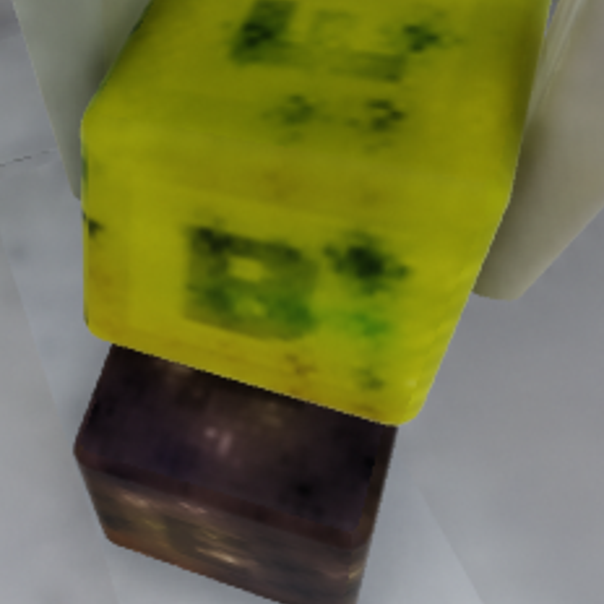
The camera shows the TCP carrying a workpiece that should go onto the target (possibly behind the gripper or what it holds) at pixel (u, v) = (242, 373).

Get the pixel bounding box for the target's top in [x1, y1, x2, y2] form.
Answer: [69, 242, 423, 542]
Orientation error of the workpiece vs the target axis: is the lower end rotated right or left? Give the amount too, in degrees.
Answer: 7° left
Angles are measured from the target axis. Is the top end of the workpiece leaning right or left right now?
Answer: Right
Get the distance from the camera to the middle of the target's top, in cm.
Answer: 14.2 cm
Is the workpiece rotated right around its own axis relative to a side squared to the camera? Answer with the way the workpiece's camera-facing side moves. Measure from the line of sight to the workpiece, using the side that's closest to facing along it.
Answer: No
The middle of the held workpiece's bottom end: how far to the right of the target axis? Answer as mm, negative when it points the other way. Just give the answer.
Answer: +3.7
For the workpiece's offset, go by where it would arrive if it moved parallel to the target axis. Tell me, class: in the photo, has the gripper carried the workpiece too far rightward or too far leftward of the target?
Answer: It has carried it too far rightward.
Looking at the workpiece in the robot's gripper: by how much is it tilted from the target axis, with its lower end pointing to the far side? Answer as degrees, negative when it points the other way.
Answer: -9
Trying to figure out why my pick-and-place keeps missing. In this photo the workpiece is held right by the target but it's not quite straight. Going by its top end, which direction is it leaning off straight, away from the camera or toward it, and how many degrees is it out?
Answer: Away from the camera, 9°
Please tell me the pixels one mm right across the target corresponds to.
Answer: 8.3
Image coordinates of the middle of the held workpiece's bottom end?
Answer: [272, 277]
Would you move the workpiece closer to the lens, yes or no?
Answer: Yes
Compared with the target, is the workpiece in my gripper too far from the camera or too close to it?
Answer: It's too far from the camera.
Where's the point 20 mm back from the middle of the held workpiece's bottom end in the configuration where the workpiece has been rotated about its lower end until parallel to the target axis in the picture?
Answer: [271, 178]
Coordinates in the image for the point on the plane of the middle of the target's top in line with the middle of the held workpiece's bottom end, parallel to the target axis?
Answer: [272, 328]
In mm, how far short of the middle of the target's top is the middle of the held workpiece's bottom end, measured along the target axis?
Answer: 12.6 mm
